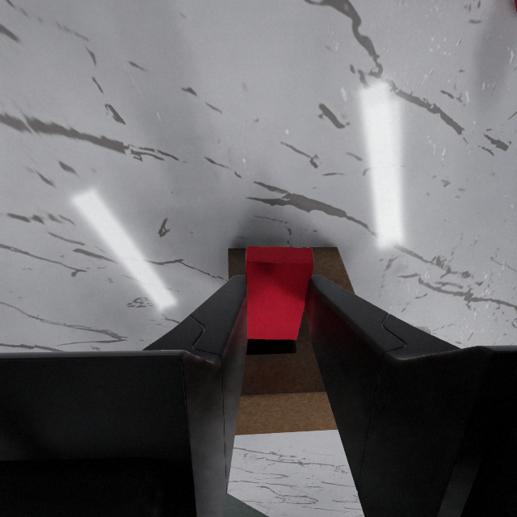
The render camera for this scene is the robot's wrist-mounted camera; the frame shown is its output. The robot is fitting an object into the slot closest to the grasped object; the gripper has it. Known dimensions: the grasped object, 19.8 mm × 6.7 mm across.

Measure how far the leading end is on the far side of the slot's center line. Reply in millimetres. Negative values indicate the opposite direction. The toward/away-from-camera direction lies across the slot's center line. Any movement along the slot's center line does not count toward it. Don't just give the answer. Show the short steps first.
Leading end at (270, 332), slot at (269, 345)
Gap along the axis ≈ 11.4 mm
Pushed straight in, it lands at (268, 349)
Its miss has a component of 4.7 px to the near side
Scale that way ≈ 2.07 px/mm
Offset = 4.7 / 2.07 = 2.3 mm
=> -2.3
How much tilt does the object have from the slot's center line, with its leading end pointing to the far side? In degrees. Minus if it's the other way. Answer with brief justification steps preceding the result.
If it were straight, the object would be seen about 38° from end-on
It's seen about 31° from end-on
Its rear end leans 38 - 31 = 7° to the near side, so its leading end points to the far side
=> +7
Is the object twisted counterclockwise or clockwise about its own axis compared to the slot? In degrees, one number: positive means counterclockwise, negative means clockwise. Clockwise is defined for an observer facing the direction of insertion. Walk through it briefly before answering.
Across its leading end, its midline runs from (244, 331) to (296, 332)
Matched to the slot, that would run from (244, 333) to (296, 331)
So it's rolled about 4° clockwise
=> -4
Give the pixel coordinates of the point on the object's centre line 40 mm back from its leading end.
(278, 262)
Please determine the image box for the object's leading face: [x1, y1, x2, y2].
[244, 323, 297, 340]
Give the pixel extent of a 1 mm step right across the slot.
2.5
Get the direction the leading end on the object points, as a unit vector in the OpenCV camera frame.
[-0.04, 0.67, 0.74]
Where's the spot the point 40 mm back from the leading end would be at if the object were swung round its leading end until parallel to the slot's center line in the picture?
(278, 250)
